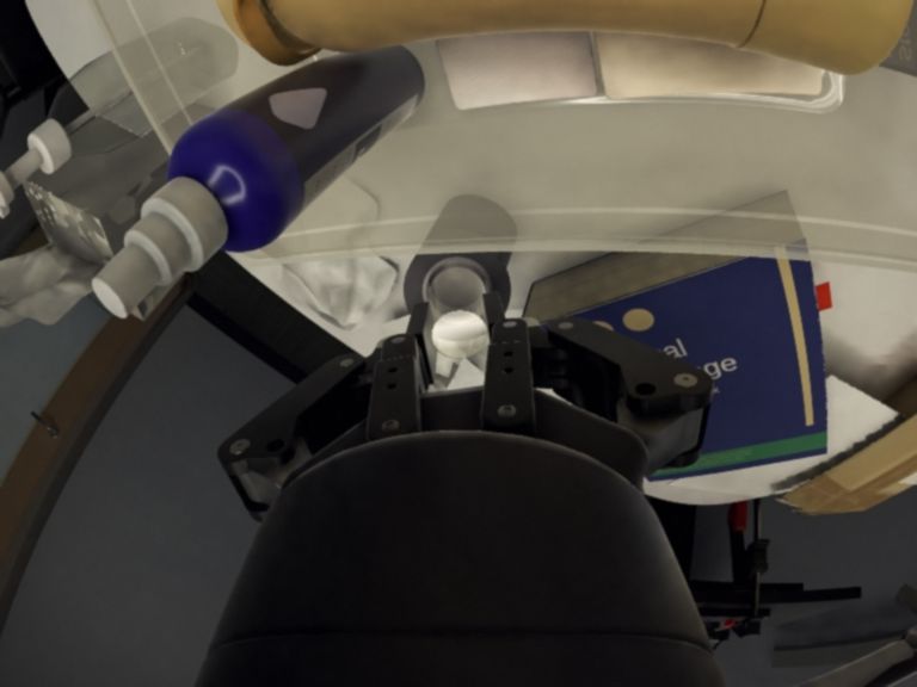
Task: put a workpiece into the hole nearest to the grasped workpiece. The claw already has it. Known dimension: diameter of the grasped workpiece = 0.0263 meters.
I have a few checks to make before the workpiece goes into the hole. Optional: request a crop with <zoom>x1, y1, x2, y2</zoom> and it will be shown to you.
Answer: <zoom>380, 230, 500, 350</zoom>
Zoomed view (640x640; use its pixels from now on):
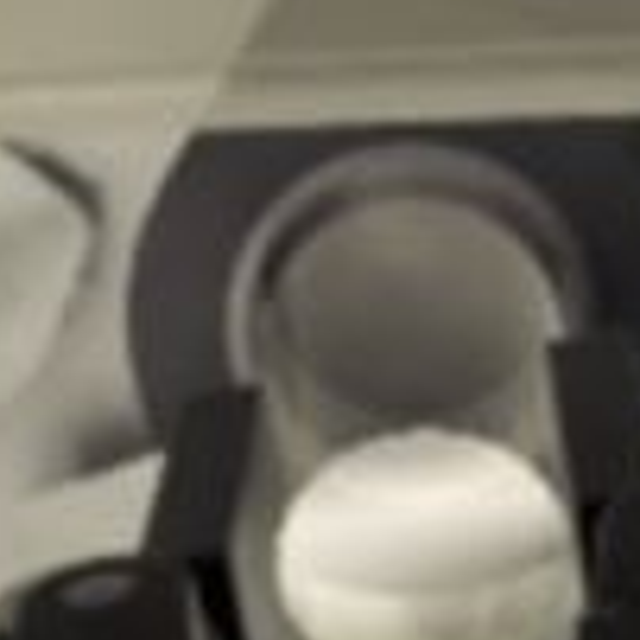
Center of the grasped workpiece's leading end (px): (411, 337)
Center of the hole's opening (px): (411, 327)
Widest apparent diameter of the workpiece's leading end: 295 px
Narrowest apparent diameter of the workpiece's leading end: 266 px
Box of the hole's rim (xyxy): [246, 163, 576, 486]
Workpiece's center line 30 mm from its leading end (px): (421, 503)
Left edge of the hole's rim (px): (245, 328)
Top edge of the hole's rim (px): (411, 162)
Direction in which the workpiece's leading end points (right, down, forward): [-0.03, -0.53, 0.85]
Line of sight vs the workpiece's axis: 25°
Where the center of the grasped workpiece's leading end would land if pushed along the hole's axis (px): (411, 324)
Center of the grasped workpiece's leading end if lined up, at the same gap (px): (411, 340)

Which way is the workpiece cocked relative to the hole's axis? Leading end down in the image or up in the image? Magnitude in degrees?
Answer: Up, 11°

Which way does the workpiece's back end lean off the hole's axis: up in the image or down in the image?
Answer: Down

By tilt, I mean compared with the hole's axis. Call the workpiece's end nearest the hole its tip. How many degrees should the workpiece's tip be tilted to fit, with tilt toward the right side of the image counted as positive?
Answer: 2°

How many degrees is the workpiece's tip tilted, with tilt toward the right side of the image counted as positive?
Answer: -2°
